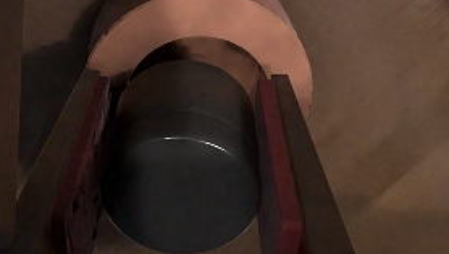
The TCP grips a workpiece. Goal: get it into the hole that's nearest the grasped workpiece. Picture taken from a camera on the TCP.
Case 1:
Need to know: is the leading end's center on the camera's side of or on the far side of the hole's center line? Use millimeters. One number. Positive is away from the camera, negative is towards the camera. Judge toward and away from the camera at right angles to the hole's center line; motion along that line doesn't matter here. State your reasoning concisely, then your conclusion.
Leading end at (185, 121), hole at (197, 102)
Gap along the axis ≈ 4.2 mm
Pushed straight in, it lands at (184, 110)
Its miss has a component of 7.1 px away from the camera
Scale that way ≈ 3.6 px/mm
Offset = 7.1 / 3.6 = 2.0 mm
Final answer: 2.0
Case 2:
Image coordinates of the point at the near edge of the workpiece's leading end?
(178, 60)
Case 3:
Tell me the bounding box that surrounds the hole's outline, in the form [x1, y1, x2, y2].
[125, 36, 270, 159]
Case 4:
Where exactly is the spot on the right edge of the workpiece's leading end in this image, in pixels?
(254, 117)
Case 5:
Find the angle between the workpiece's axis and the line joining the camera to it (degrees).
34
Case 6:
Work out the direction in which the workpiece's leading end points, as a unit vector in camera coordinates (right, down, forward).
[0.03, -0.52, 0.86]
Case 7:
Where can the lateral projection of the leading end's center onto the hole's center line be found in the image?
(199, 112)
